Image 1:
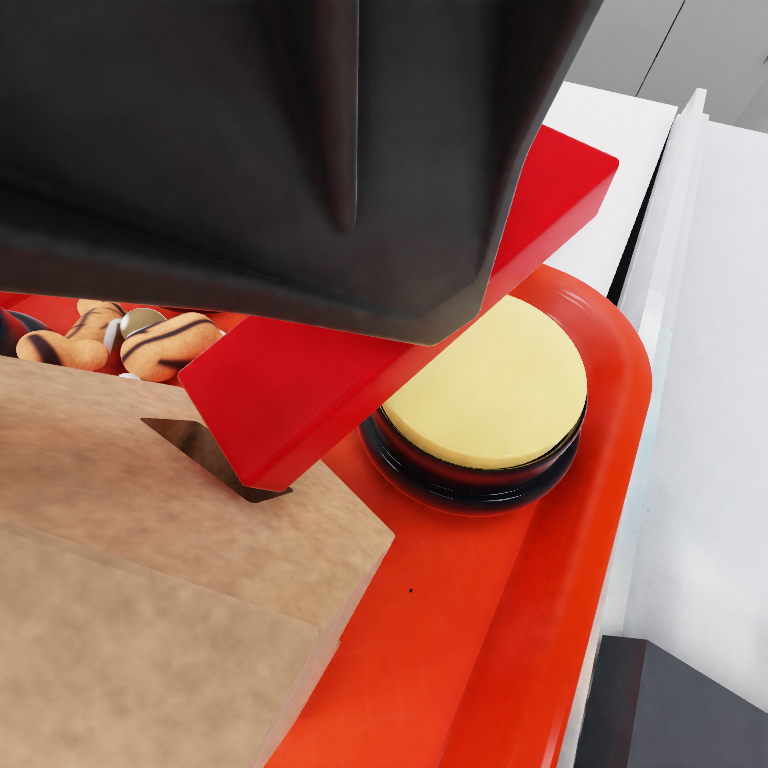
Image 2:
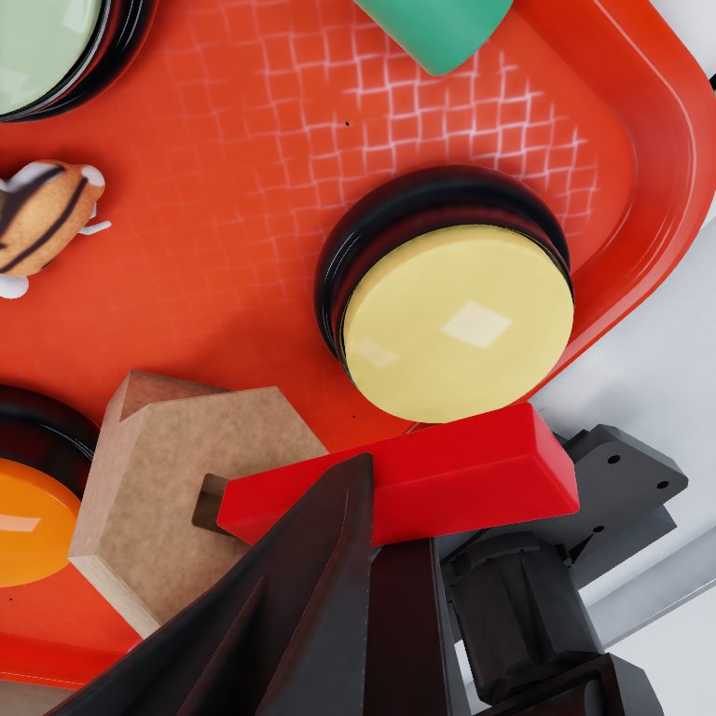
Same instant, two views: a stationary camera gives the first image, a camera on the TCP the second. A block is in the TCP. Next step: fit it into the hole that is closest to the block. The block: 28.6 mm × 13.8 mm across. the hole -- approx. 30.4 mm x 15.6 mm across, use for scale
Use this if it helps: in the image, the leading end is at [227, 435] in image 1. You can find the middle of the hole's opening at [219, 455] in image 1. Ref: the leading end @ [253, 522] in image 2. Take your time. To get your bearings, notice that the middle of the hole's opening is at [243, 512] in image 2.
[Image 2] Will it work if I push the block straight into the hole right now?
Not yet. Swing the block's rear end 2 deg toward the bottom of the picture and 20 deg nearer to the camera, pivoting on its leading end. Turn it 6 deg anticlockwise, as seen from its rear end. Move the block 3.4 mm toward the top of the picture. Then push it straight in.

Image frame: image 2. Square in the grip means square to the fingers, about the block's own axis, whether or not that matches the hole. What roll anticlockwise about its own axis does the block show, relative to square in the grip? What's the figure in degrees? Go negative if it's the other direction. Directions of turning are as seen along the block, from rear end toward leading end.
10

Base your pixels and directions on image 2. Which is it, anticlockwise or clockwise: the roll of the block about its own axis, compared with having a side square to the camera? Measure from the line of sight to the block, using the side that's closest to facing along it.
clockwise
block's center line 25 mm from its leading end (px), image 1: [325, 352]
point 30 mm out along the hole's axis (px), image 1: [292, 327]
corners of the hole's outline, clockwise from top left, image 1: [136, 417], [197, 420], [295, 491], [251, 504]
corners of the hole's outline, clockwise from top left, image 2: [205, 471], [291, 501], [280, 551], [189, 524]
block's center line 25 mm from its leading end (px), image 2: [321, 508]
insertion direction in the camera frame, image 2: [-0.60, 0.28, 0.75]
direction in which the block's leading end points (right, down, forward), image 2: [-0.83, 0.29, 0.48]
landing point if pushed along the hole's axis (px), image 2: [244, 524]
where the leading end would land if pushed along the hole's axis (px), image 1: [213, 460]
